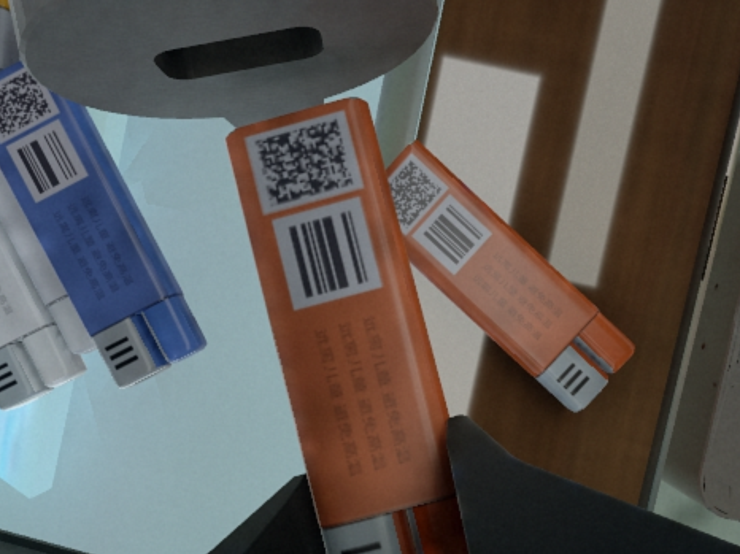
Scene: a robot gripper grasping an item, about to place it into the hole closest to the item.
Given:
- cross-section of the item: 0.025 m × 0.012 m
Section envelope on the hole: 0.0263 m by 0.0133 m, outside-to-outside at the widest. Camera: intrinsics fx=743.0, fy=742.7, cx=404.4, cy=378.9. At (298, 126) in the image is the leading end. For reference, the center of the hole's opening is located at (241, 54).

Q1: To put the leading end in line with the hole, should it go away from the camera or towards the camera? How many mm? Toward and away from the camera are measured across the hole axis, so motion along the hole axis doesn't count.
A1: 8 mm towards

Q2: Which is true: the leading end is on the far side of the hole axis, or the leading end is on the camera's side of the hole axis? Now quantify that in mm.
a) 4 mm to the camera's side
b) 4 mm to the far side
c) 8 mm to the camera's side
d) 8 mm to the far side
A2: d

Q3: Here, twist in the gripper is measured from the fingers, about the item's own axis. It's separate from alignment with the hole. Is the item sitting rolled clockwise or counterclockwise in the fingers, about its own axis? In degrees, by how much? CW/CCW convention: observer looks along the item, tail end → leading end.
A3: 4 degrees clockwise

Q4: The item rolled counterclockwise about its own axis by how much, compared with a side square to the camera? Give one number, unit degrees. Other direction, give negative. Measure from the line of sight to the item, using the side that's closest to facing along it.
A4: 6

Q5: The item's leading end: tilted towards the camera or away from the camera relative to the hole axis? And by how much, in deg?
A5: 9 degrees away

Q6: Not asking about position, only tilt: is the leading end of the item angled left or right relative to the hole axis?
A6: left

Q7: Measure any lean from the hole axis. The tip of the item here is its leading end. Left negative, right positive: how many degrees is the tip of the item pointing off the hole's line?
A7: -3°

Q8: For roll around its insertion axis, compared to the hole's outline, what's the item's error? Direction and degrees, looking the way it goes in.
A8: Counterclockwise 2°

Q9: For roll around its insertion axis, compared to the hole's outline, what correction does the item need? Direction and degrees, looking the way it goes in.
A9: Clockwise 2°
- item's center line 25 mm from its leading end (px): (333, 265)
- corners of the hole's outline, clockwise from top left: (146, 54), (317, 22), (326, 54), (173, 82)
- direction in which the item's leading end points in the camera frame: [-0.25, -0.97, 0.07]
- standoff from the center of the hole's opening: 10 mm
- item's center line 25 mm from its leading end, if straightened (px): (325, 270)
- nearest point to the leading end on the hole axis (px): (253, 118)
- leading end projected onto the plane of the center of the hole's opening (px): (287, 65)
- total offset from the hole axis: 10 mm
